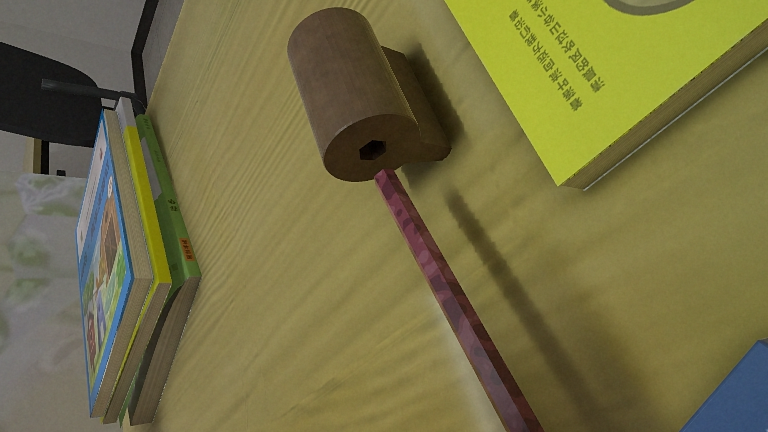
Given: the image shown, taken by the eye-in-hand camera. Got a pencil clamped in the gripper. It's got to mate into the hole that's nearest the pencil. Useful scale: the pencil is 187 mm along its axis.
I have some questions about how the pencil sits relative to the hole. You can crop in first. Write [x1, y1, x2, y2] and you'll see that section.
[290, 100, 450, 260]
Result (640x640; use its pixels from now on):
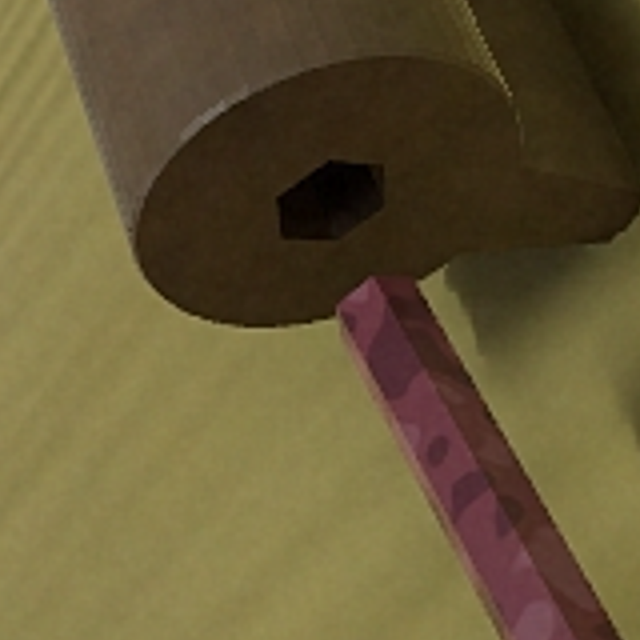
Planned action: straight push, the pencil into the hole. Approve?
No. Swing the pencil's tail end 5 degrees left and 7 degrees farther from the camera, pivoting on its leading end. Shift the pencil 0.2 cm closer to the camera. Then guide it straight in.
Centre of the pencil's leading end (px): (377, 308)
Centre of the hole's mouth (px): (332, 202)
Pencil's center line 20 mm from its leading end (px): (485, 503)
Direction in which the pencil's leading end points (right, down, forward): [-0.37, -0.71, 0.59]
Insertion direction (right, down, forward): [-0.31, -0.82, 0.49]
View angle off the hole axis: 53 degrees
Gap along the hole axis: 0.9 cm
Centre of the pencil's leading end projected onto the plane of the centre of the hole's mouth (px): (341, 218)
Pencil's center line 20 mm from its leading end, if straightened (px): (467, 531)
